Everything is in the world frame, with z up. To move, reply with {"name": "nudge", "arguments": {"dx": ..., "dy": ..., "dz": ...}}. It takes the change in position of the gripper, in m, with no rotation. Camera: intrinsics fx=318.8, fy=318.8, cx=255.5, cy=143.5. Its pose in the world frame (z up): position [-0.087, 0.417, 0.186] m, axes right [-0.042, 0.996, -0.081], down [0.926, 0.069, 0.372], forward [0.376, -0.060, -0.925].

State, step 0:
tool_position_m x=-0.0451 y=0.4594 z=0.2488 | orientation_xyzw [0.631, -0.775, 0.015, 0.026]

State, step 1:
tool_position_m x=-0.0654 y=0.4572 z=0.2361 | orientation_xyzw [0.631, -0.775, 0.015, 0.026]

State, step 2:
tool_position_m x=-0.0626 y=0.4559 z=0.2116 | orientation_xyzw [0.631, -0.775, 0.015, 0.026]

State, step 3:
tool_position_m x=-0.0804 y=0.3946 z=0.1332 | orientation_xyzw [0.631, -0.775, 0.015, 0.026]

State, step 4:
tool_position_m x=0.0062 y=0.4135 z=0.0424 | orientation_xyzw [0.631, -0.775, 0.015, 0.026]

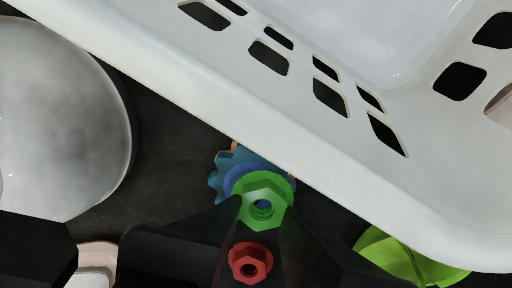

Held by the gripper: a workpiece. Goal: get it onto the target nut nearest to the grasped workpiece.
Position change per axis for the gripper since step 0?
x=0.0513 y=-0.0459 z=-0.2064
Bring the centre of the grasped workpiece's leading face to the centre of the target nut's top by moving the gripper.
{"name": "nudge", "arguments": {"dx": 0.0044, "dy": -0.0075, "dz": -0.0063}}
